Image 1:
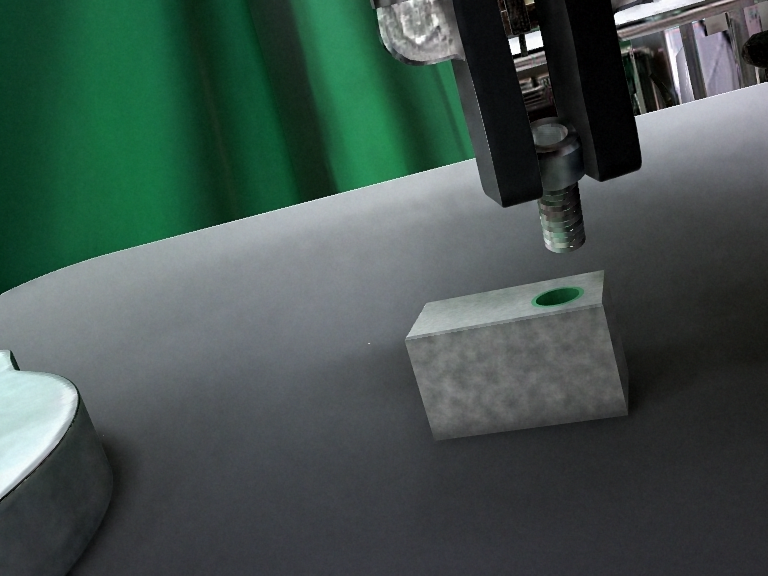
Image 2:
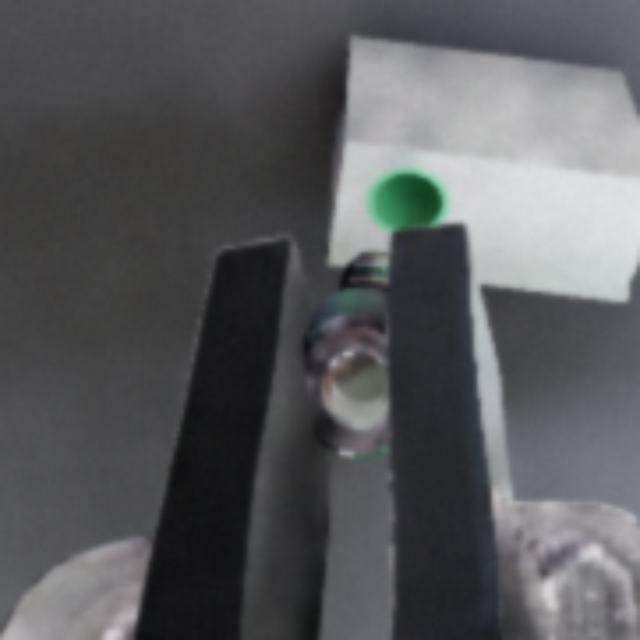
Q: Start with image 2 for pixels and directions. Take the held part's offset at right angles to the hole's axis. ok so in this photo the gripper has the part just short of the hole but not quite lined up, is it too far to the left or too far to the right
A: too far to the left
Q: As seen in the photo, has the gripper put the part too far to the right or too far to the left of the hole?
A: It has put it too far to the left.
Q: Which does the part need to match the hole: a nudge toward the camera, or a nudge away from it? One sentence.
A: It needs a nudge toward the camera.
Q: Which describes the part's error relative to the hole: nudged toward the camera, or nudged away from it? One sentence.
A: It's nudged away from the camera.
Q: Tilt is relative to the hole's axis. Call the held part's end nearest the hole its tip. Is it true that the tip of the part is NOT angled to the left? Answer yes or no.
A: yes
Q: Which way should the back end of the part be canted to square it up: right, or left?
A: It should be canted right.
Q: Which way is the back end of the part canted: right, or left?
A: It's canted left.
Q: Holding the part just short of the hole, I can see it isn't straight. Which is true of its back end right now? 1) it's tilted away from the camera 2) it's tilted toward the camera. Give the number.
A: 2
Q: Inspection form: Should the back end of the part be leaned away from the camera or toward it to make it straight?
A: The back end should be leaned 23° away from the camera.
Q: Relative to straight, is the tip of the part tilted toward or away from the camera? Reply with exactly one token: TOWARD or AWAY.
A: AWAY
